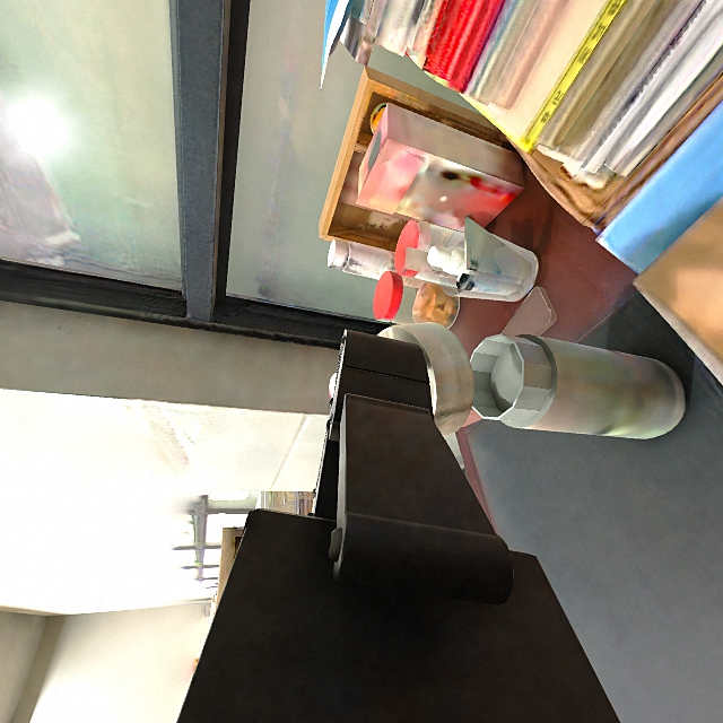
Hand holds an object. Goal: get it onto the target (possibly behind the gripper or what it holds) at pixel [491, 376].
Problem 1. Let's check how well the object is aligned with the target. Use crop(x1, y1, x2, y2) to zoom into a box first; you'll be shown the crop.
crop(300, 200, 630, 530)
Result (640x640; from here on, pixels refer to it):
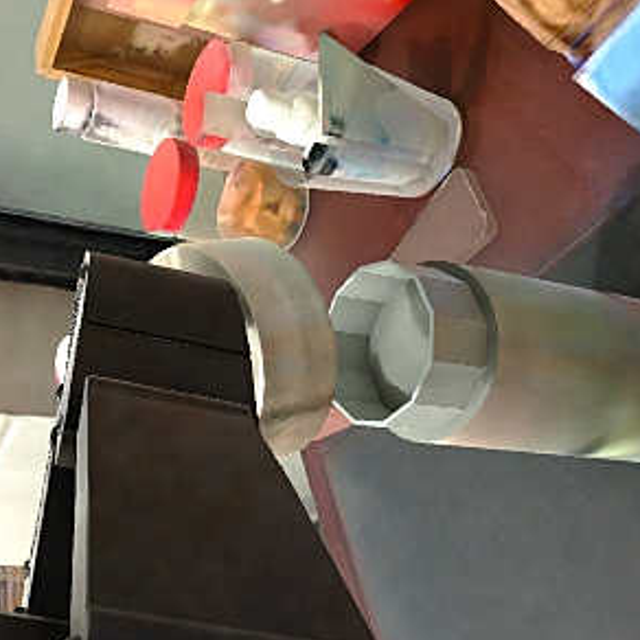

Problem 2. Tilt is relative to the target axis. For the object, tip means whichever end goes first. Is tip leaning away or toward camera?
away

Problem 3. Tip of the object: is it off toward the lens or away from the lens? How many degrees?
Away from the lens, 13°

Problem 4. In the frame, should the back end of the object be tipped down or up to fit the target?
up

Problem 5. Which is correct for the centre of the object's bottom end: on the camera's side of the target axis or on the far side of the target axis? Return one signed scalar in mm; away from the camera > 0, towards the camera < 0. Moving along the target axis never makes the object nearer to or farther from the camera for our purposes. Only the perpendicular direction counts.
-18.5

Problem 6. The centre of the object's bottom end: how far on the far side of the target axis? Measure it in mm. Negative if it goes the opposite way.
-18.5

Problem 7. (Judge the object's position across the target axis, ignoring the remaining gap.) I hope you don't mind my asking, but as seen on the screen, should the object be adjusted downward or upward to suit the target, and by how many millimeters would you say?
Upward, 6.5 mm

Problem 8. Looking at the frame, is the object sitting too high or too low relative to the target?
Too low
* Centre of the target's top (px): (371, 343)
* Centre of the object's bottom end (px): (249, 348)
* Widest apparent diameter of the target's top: 166 px
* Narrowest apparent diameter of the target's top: 112 px
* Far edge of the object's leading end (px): (182, 342)
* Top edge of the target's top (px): (382, 260)
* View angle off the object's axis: 48°
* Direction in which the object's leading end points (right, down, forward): [0.85, -0.10, 0.52]

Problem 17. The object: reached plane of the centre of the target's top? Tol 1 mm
No
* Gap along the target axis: 54.9 mm
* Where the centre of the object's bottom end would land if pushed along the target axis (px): (408, 368)
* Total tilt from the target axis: 18°
